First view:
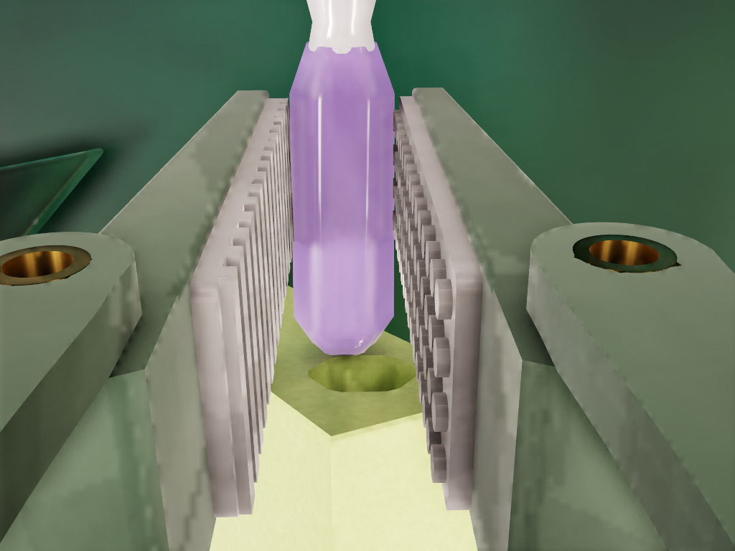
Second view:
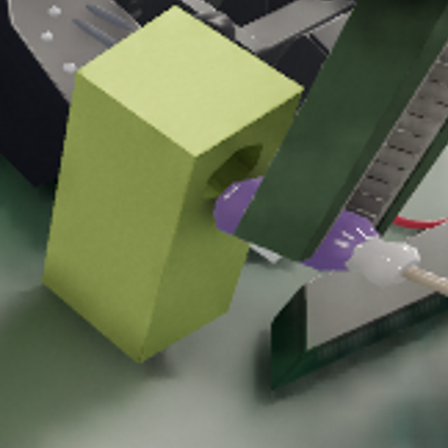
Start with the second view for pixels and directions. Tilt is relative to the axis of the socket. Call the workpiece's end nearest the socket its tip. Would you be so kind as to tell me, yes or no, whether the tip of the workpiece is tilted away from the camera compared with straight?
Yes
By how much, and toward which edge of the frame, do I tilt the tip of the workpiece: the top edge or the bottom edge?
9° toward the top edge
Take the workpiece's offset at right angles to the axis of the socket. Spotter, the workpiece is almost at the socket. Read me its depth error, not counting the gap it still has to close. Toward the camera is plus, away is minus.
-6.0 mm
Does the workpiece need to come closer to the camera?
Yes.
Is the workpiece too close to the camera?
No.
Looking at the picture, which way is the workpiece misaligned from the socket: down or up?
Down
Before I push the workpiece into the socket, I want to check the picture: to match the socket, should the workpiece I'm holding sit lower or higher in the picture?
higher
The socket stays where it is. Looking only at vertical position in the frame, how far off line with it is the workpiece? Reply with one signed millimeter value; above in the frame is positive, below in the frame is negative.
-5.4 mm
